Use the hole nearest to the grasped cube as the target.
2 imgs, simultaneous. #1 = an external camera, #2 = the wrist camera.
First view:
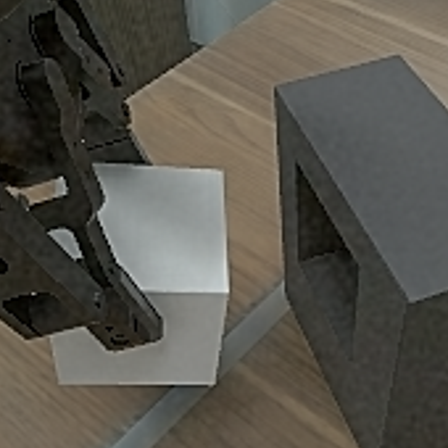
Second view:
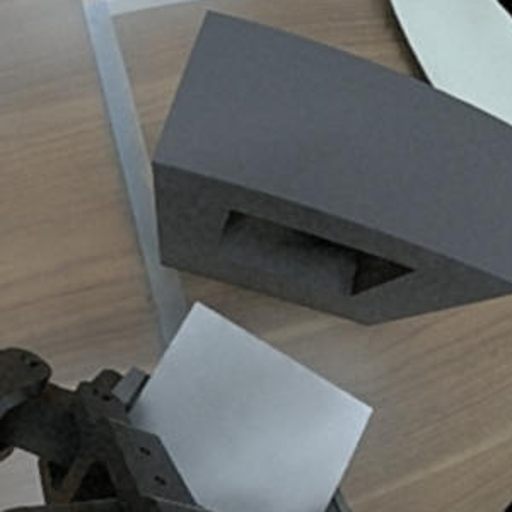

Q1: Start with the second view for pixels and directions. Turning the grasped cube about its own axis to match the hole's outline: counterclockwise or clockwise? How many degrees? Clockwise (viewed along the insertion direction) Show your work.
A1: Across its leading end, its midline runs from (181, 326) to (330, 416)
Matched to the hole, that would run from (180, 327) to (332, 415)
So it's rolled about 3° clockwise
Answer: counterclockwise, 3 degrees
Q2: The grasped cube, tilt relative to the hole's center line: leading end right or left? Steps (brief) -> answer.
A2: Leading end at (258, 372)
30 mm back along its center line: (219, 444)
If it were straight, that would be at (236, 451)
The difference has a component of 17.9 px left
At about 2.79 px/mm, that's 17.9 / 2.79 = 6.4 mm
Its rear end leans asin(6.4 / 30) = 12° that way, so its leading end points right
Answer: right
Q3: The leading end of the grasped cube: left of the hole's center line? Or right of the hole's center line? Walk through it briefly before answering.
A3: Leading end at (258, 372), hole at (302, 260)
Gap along the axis ≈ 46.1 mm
Pushed straight in, it lands at (289, 254)
Its miss has a component of 14.4 px left
Scale that way ≈ 2.61 px/mm
Offset = 14.4 / 2.61 = 5.5 mm
Answer: left
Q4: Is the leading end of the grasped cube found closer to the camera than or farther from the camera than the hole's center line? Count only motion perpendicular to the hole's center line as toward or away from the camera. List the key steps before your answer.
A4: The second view: leading end at (258, 372), hole at (302, 260)
The first view: leading end at (218, 280), hole at (324, 264)
Let g be the gap along the axis, d the offset away from the second view's camera, and s the offset to the right in the second view
s ≈ -5.5 mm
In the second view it looks 43.2 mm out along the axis: 0.96 g + 0.27 d = 43.2
In the first view it looks -6.8 mm across the axis (down is positive): 0.76 d + 0.65 s = -6.8
Solving: g = 46.2 mm, d = -4.2 mm
Answer: closer
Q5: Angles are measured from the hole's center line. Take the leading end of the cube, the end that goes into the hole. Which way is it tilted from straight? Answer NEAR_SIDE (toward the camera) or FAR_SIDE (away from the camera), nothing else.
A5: FAR_SIDE
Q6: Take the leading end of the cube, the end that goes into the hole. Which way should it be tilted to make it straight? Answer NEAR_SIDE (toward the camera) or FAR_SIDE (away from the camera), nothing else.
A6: NEAR_SIDE
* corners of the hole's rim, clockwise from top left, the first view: (295, 159), (359, 267), (351, 364), (298, 262)
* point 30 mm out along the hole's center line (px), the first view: (259, 284)
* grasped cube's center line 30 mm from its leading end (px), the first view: (147, 277)
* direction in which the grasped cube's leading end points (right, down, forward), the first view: [0.99, 0.03, 0.17]
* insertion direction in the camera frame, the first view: [0.94, -0.30, 0.17]
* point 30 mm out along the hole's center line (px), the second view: (283, 335)
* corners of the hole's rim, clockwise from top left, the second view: (230, 208), (417, 270), (350, 296), (212, 255)
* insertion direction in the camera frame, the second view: [0.27, -0.96, 0.10]
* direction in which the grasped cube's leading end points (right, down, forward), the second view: [0.48, -0.82, 0.30]
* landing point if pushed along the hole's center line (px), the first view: (318, 249)
